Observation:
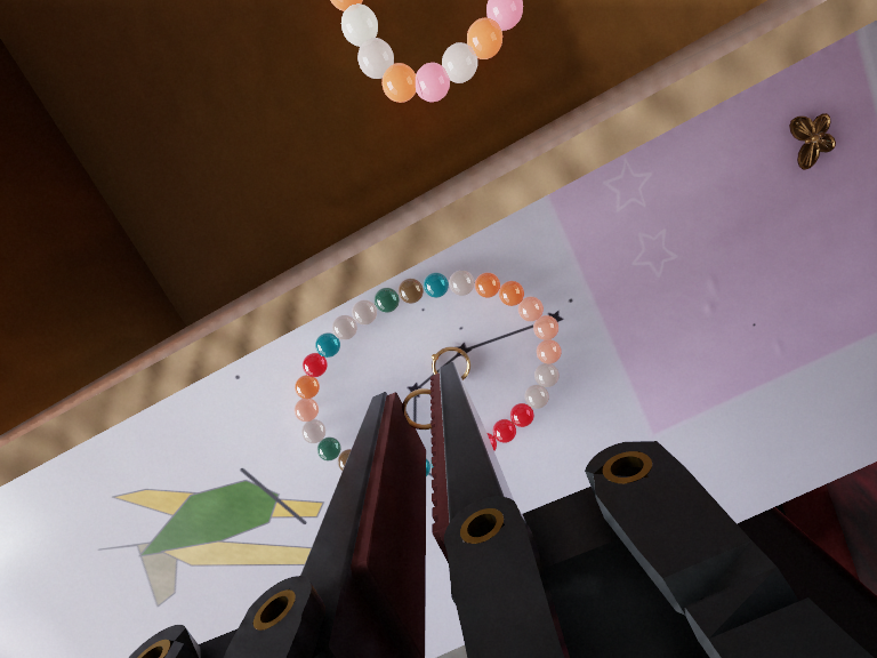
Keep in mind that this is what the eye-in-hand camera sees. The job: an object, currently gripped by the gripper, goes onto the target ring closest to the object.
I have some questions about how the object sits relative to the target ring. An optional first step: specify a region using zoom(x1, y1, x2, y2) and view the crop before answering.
zoom(340, 310, 490, 460)
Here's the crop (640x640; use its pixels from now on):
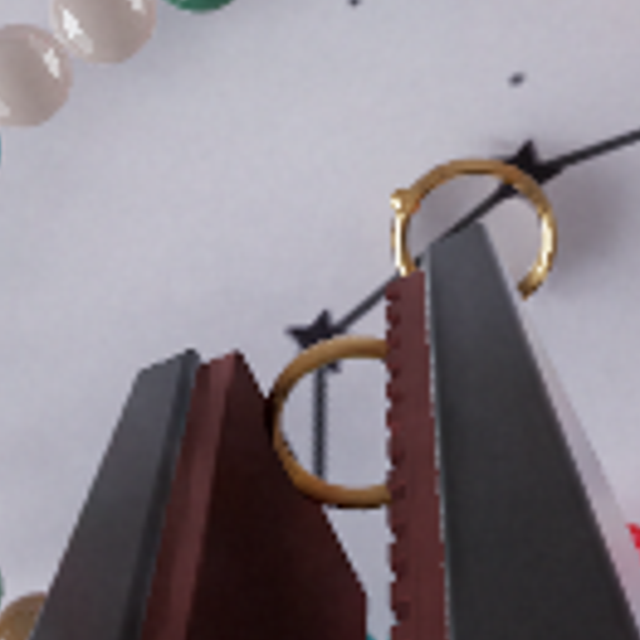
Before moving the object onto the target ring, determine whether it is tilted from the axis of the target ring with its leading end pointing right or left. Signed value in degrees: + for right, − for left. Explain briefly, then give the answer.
Leading end at (360, 411)
10 mm back along its center line: (362, 483)
If it were straight, that would be at (359, 475)
The difference has a component of 2.6 px right
At about 15.91 px/mm, that's 2.6 / 15.91 = 0.2 mm
Its tail end leans asin(0.2 / 10) = 1° that way, so its leading end points left
Final answer: -1
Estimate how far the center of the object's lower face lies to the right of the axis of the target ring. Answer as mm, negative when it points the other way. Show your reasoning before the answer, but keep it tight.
Leading end at (360, 411), target ring at (470, 240)
Gap along the axis ≈ 17.4 mm
Pushed straight on, it lands at (361, 319)
Its miss has a component of 112.9 px left
Scale that way ≈ 13.28 px/mm
Offset = 112.9 / 13.28 = 8.5 mm
Final answer: -8.5
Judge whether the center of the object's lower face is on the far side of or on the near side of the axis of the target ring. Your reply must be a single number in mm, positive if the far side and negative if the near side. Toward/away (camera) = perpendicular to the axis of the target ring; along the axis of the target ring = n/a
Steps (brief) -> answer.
Leading end at (360, 411), target ring at (470, 240)
Gap along the axis ≈ 17.4 mm
Pushed straight on, it lands at (361, 319)
Its miss has a component of 73.4 px to the far side
Scale that way ≈ 12.46 px/mm
Offset = 73.4 / 12.46 = 5.9 mm
Final answer: 5.9
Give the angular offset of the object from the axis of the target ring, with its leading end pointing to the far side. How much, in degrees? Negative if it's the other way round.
-3
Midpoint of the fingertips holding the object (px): (376, 457)
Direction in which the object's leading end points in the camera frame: [-0.04, -0.30, 0.95]
